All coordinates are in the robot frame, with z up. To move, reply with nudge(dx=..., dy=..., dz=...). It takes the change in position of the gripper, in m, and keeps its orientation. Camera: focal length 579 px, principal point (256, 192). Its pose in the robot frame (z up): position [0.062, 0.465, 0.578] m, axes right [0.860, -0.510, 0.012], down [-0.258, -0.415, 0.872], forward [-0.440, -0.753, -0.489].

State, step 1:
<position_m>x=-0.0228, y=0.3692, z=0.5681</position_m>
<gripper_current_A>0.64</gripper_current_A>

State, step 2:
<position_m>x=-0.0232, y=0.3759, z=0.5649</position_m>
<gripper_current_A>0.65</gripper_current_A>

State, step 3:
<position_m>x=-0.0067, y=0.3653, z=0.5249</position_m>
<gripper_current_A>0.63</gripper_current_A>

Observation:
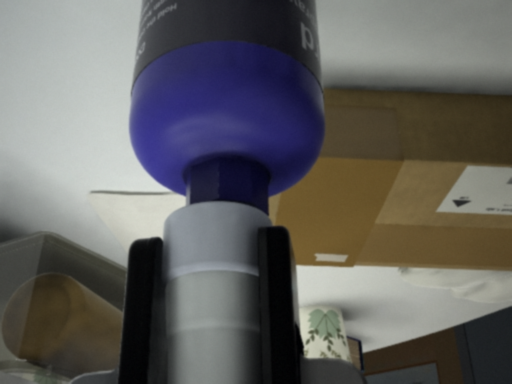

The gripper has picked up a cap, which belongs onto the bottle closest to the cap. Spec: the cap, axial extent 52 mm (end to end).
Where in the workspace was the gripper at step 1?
x=-0.0228, y=0.3692, z=0.5681
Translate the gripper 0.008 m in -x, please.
nudge(dx=-0.0080, dy=0.0000, dz=0.0000)
